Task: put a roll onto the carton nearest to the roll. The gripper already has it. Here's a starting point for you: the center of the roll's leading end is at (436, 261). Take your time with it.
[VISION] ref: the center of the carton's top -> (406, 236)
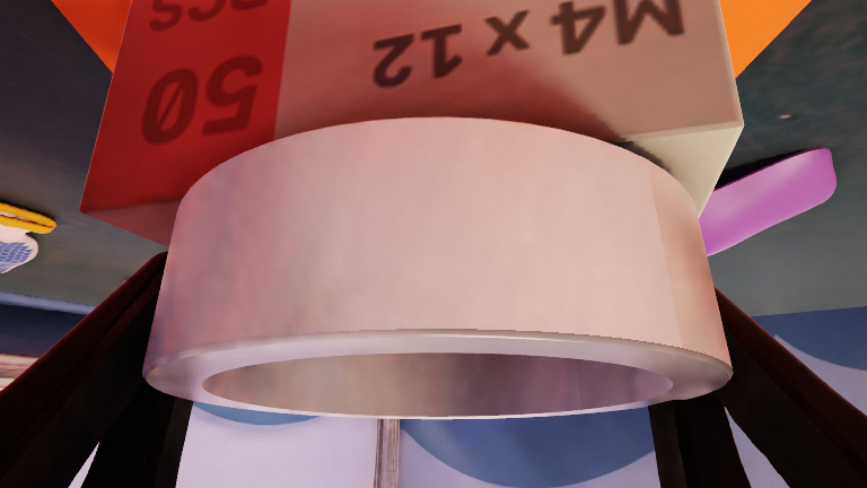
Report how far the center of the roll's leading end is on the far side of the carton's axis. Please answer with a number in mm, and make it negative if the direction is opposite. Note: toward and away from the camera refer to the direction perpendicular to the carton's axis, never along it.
-2

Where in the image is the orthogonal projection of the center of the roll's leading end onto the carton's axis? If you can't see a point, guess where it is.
(405, 264)

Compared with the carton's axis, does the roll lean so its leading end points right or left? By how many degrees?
Left, 1°

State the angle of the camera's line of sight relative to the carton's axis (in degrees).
71°

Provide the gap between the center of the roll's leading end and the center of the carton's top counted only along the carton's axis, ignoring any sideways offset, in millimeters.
6 mm

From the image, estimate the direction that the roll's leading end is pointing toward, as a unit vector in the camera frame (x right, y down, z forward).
[0.00, -0.92, 0.40]

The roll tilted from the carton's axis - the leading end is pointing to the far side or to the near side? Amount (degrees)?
Far side, 5°

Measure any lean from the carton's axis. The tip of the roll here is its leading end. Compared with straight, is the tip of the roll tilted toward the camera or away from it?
The tip is tilted 5° away from the camera.

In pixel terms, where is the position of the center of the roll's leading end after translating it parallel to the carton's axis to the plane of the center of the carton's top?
(436, 232)
